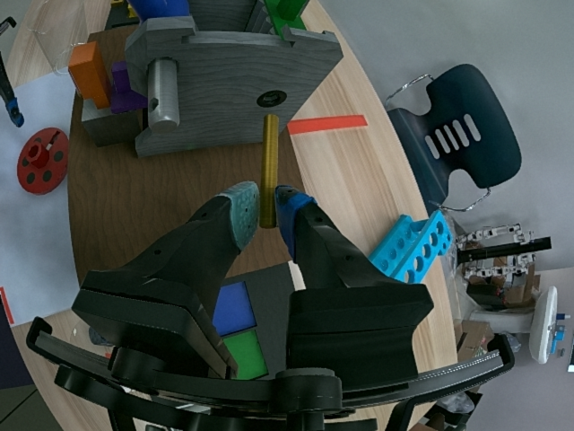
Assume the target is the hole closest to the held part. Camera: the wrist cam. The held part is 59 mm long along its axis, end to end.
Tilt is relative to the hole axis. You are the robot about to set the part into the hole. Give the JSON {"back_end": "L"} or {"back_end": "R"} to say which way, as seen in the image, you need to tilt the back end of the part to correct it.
{"back_end": "R"}

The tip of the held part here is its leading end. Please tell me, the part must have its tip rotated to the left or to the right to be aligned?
To the left.

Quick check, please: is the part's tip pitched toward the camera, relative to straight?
No

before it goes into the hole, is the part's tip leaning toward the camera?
no

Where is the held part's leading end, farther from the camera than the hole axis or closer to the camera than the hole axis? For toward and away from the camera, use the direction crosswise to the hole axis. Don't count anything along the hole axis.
closer
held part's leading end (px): (271, 117)
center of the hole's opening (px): (271, 98)
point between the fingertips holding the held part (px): (269, 185)
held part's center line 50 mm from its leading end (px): (268, 207)
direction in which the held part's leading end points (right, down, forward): [0.00, -0.98, 0.22]

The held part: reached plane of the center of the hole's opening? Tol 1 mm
no
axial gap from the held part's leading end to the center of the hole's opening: 14.7 mm
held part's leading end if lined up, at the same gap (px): (277, 120)
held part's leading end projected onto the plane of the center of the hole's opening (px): (265, 95)
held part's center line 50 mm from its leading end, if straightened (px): (292, 207)
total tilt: 15°
